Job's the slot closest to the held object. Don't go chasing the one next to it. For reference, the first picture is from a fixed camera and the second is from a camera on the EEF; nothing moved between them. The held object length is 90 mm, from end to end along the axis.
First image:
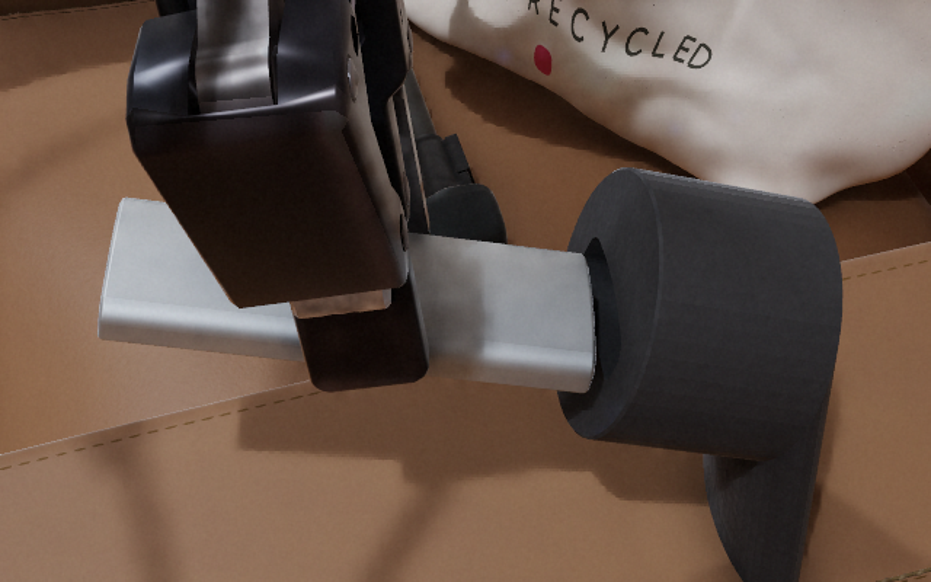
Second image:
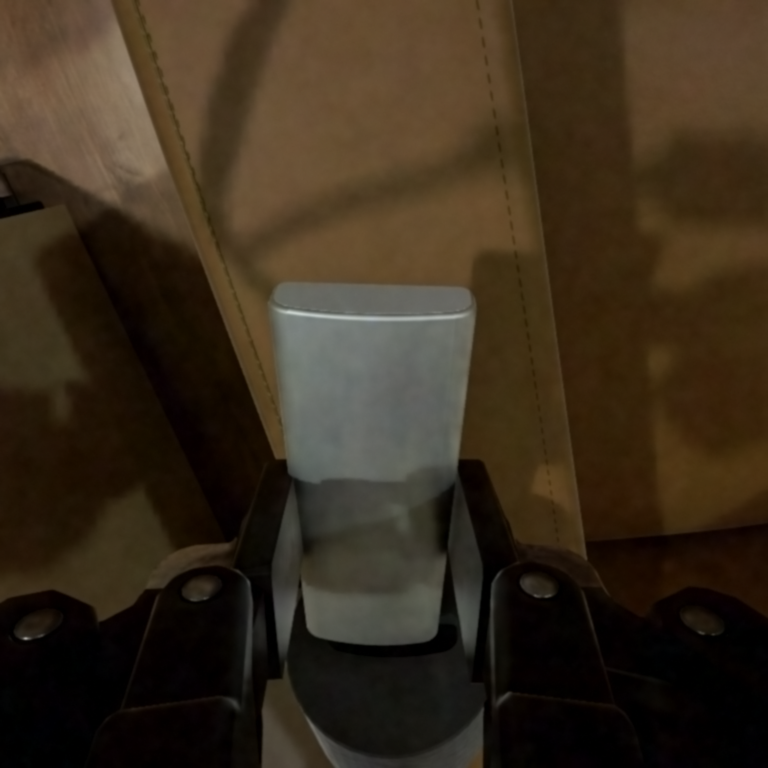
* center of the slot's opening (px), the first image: (602, 302)
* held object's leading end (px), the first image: (587, 317)
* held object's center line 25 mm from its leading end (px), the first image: (459, 302)
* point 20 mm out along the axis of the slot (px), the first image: (505, 287)
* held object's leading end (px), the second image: (372, 627)
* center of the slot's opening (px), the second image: (391, 634)
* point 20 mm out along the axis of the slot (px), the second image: (385, 596)
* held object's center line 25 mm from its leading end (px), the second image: (372, 564)
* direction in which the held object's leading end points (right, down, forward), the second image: [-0.01, 0.80, 0.60]
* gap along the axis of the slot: 3.7 mm
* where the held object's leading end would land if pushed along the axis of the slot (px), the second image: (373, 633)
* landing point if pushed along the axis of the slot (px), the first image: (605, 320)

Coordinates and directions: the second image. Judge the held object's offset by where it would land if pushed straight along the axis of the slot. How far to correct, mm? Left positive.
-4.4 mm

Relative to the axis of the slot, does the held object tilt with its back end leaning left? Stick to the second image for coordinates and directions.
no

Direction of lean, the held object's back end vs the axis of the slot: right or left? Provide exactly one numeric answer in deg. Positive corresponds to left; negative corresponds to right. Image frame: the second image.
-6.5

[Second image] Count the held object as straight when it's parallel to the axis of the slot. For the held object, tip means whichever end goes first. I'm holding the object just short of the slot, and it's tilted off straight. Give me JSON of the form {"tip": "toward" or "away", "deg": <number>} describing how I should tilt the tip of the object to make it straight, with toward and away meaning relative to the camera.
{"tip": "away", "deg": 6.1}

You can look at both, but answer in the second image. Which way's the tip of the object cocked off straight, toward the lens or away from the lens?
Toward

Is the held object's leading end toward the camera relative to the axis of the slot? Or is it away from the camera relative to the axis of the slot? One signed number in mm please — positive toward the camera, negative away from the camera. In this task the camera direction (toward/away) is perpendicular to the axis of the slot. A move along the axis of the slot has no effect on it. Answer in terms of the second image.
-1.2

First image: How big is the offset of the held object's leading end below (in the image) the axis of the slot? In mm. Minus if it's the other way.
3.3

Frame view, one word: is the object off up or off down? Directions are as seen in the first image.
down
